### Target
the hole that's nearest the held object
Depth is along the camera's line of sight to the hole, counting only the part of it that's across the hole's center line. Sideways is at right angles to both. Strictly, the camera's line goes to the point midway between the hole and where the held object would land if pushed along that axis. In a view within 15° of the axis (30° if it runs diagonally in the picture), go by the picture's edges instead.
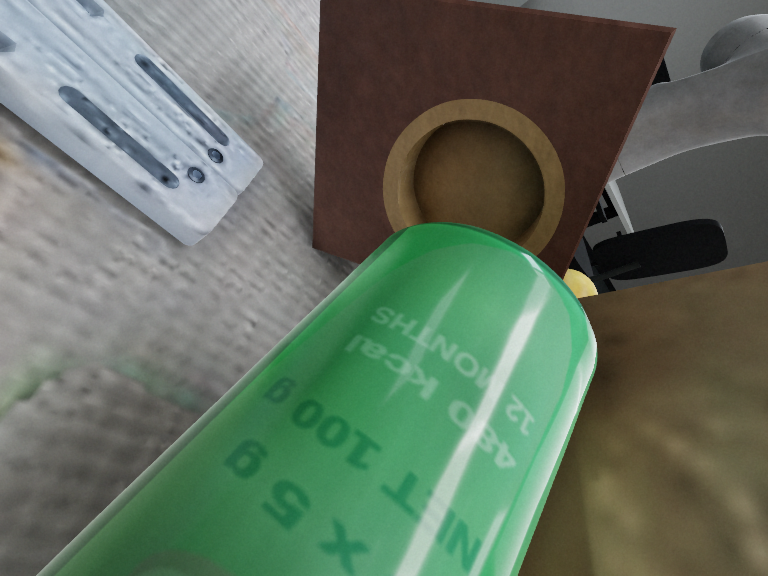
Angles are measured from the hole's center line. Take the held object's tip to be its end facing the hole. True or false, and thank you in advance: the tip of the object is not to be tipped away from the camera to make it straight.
False

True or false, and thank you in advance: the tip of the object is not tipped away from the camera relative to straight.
True

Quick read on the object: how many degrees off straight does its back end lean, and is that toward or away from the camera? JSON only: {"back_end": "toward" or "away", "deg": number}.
{"back_end": "away", "deg": 18.1}

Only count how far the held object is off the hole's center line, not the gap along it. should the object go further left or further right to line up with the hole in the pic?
further left

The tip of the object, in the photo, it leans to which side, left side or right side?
right

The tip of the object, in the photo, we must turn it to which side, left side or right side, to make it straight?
left
